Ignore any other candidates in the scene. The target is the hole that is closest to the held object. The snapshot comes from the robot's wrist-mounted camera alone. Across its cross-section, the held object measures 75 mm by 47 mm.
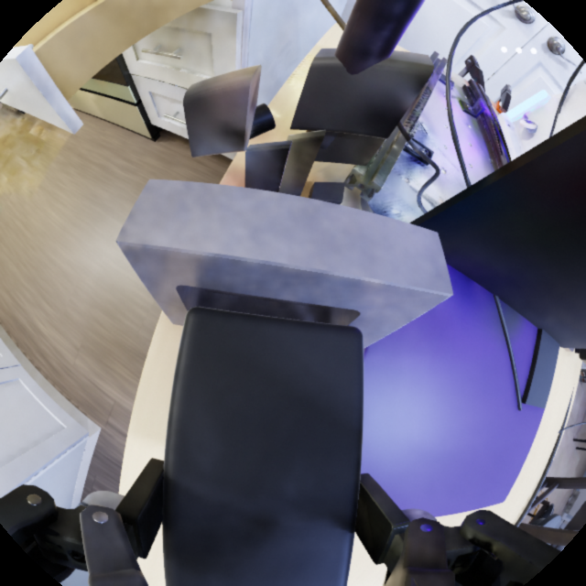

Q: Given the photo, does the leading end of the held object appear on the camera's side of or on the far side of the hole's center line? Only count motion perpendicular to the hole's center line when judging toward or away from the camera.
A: far side
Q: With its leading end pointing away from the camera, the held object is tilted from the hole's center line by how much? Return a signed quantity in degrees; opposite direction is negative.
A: 0
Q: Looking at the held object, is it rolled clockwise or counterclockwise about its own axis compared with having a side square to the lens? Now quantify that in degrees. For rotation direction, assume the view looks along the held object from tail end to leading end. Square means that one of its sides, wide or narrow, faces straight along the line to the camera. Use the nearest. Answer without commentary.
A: clockwise, 4°
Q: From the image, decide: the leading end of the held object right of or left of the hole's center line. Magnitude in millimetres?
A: right, 4.1 mm
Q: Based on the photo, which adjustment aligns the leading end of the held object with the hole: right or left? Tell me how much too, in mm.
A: left, 4.1 mm
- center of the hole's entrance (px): (265, 319)
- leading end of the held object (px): (272, 331)
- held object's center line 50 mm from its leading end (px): (263, 437)
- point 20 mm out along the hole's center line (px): (260, 361)
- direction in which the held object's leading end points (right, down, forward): [0.06, -0.89, 0.44]
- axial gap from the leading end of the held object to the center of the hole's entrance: 3.6 mm
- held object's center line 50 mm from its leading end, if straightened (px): (262, 437)
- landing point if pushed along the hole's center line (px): (273, 324)
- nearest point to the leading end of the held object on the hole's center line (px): (264, 326)
